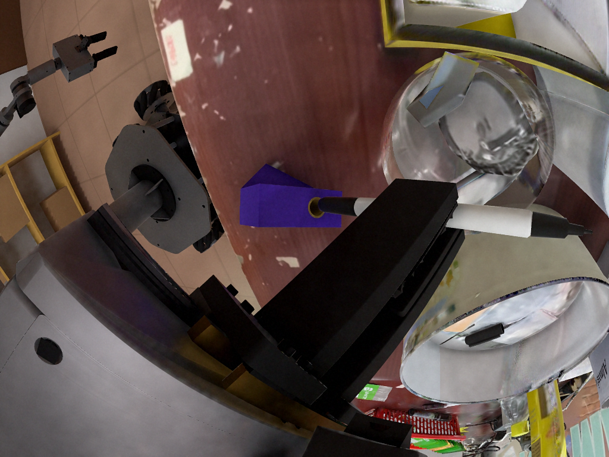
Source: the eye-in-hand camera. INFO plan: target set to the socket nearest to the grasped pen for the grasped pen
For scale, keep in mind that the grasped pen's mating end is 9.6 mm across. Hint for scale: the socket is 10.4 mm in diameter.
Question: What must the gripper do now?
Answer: Swing the grasped pen's tail end 4° up in the image and 7° towards the camera, pivoting on its leading end. Move the grasped pen 1.8 mm down in the image and 2.8 mm away from the camera. Then push it straight in.
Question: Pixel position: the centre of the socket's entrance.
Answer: (316,207)
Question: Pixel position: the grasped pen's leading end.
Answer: (321,204)
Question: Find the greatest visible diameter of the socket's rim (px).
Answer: 17 px
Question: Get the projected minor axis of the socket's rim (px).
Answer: 14 px
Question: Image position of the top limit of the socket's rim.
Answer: (316,199)
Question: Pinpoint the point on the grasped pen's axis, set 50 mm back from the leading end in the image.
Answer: (395,209)
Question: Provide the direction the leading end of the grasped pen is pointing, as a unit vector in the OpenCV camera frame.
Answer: [-0.62, -0.11, 0.78]
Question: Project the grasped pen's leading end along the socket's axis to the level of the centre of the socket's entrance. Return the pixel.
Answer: (313,204)
